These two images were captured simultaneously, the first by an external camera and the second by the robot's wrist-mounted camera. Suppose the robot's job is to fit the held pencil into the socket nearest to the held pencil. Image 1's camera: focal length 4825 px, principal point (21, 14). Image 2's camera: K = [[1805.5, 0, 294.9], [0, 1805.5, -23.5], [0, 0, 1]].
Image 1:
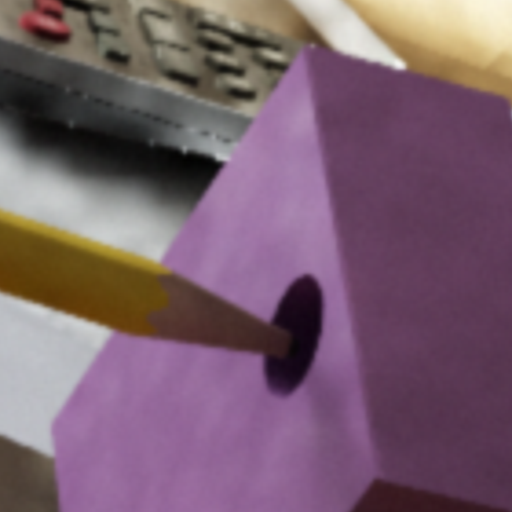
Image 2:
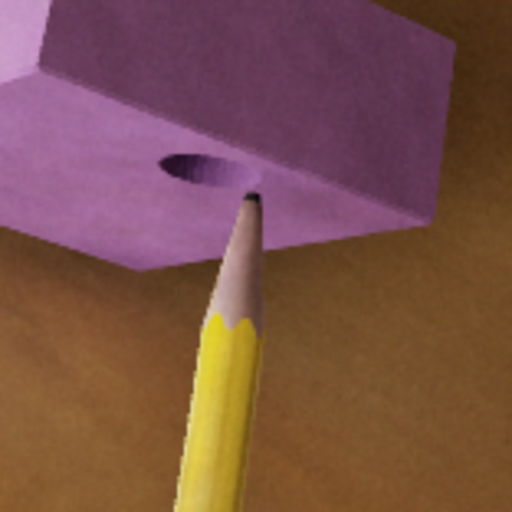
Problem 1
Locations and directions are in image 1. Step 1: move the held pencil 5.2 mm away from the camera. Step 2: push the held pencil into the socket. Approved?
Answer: No. Tilt the held pencil's rear end 3.8° down in the image, pivoting on its leading end. Then make that move, and slide it straight in.
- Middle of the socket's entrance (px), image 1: (293, 336)
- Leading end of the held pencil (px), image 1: (299, 350)
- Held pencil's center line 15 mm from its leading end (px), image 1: (161, 305)
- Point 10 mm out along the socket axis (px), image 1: (200, 313)
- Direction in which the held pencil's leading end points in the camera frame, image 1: [0.89, 0.31, 0.35]
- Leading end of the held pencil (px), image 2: (253, 191)
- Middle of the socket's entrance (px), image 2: (210, 171)
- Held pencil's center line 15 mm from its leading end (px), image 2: (234, 317)
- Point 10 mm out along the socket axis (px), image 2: (195, 255)
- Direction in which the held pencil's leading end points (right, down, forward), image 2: [0.14, -0.88, 0.45]
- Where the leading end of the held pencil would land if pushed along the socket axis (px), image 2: (255, 179)
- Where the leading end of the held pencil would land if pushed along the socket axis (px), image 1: (312, 353)
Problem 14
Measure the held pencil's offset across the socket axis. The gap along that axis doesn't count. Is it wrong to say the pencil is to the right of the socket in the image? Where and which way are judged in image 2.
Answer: No
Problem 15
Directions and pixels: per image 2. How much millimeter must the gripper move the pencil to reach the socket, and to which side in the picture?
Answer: 5.3 mm to the left
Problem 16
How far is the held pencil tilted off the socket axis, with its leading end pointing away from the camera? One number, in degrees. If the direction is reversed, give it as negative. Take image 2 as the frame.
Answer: 3.8
